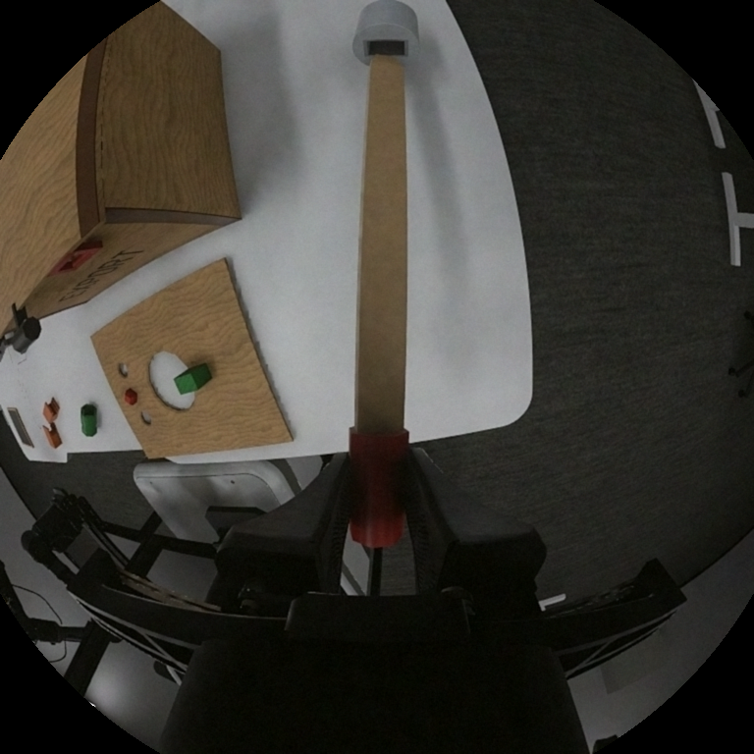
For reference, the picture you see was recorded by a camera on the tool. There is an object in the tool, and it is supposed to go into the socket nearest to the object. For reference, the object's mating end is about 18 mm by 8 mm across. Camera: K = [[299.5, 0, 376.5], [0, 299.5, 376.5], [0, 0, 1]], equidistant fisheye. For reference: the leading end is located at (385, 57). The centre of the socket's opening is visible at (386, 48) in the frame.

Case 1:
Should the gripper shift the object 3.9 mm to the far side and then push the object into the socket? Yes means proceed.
No. That move goes the wrong way. Roll the object 15.7° counterclockwise, as seen from its rear end. Move the object 3.9 mm to the near side. Then slide it straight in.
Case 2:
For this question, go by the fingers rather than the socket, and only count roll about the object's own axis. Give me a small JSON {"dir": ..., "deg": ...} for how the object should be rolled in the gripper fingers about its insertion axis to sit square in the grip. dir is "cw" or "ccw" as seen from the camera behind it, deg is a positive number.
{"dir": "ccw", "deg": 13.3}
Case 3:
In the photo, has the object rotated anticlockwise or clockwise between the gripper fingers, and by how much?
It has rotated 13.3° clockwise between the fingers.
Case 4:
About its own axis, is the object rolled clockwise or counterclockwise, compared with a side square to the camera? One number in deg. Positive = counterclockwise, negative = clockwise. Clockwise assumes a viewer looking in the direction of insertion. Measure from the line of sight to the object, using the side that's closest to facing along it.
-13.3
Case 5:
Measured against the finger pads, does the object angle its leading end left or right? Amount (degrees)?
0.1° left
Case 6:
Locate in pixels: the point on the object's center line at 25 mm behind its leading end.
(385, 78)
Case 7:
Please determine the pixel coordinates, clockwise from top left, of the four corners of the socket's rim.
(366, 41), (404, 41), (404, 55), (368, 55)
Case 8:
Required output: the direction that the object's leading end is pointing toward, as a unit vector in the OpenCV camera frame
[0.02, -1.00, -0.07]
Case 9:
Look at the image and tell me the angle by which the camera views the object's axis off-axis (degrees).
32.8
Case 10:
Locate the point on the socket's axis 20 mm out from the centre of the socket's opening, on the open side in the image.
(384, 63)
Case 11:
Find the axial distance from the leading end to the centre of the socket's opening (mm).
5.6
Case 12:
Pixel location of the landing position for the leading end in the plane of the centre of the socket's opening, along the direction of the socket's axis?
(386, 52)
